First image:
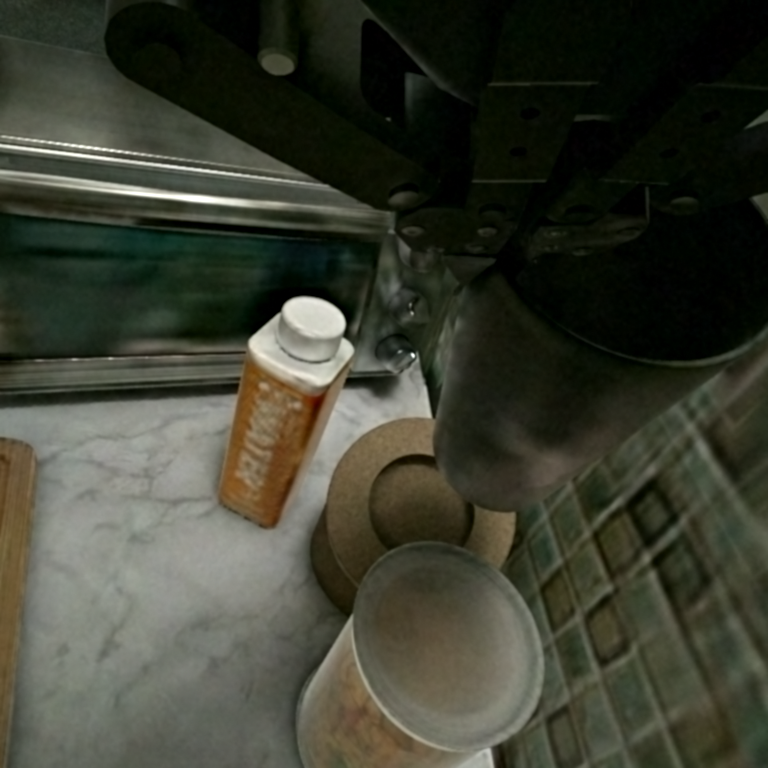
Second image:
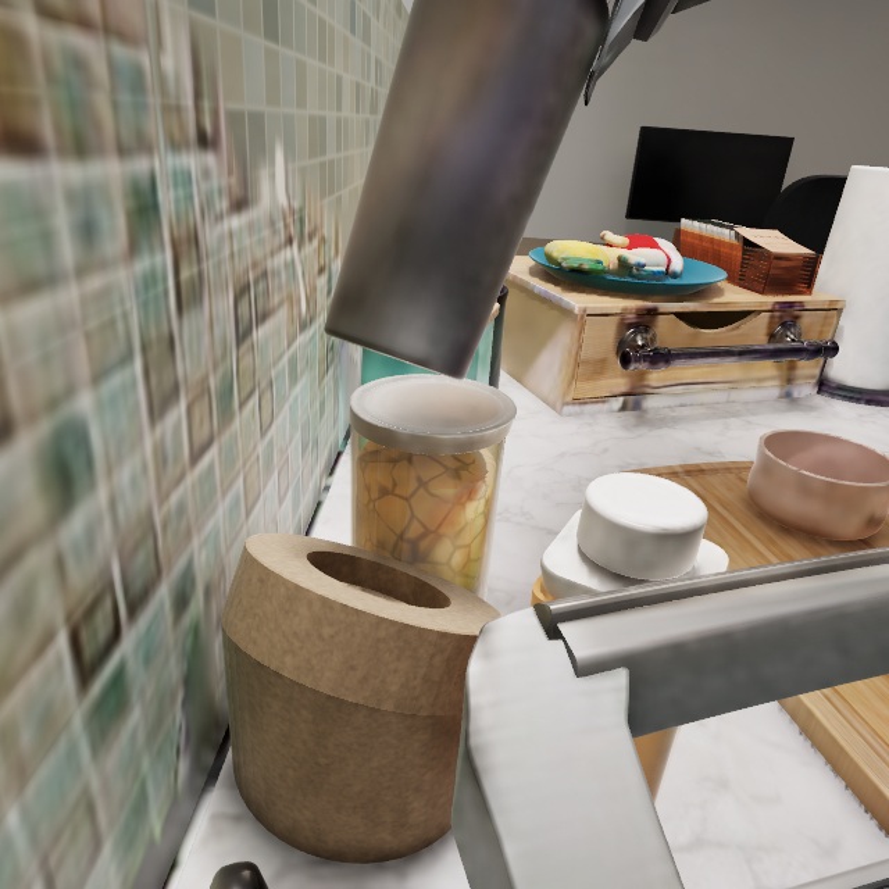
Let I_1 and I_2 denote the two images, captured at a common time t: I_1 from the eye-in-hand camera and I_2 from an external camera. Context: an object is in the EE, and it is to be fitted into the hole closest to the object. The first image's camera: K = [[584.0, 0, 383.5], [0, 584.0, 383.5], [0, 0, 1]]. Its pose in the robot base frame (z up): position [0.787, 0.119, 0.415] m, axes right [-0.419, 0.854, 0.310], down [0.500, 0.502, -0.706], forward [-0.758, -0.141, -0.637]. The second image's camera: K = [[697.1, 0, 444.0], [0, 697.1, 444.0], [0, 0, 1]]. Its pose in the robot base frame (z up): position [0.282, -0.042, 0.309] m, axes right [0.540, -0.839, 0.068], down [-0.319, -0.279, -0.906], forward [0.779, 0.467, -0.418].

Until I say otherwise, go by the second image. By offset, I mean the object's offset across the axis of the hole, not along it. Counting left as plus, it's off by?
27.2 mm
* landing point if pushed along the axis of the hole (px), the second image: (323, 566)
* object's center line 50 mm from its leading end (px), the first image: (521, 409)
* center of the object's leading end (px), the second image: (393, 357)
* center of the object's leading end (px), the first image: (495, 448)
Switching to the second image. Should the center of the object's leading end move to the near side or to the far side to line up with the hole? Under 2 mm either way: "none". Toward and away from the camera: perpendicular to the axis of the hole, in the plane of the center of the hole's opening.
far side
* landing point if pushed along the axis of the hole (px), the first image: (459, 489)
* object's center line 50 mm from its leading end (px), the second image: (427, 255)
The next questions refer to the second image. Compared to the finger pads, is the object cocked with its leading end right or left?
right
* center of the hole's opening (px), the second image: (379, 578)
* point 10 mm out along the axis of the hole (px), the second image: (385, 558)
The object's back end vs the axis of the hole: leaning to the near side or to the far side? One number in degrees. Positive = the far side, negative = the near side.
-5
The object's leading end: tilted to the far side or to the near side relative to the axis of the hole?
far side
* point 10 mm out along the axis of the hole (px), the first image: (423, 504)
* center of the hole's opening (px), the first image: (421, 507)
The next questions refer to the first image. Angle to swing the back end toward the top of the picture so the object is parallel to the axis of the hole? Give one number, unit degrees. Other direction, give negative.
-5
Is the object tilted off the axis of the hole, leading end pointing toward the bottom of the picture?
yes
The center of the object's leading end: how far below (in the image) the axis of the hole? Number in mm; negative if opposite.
-13.2
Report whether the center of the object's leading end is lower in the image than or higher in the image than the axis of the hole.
higher
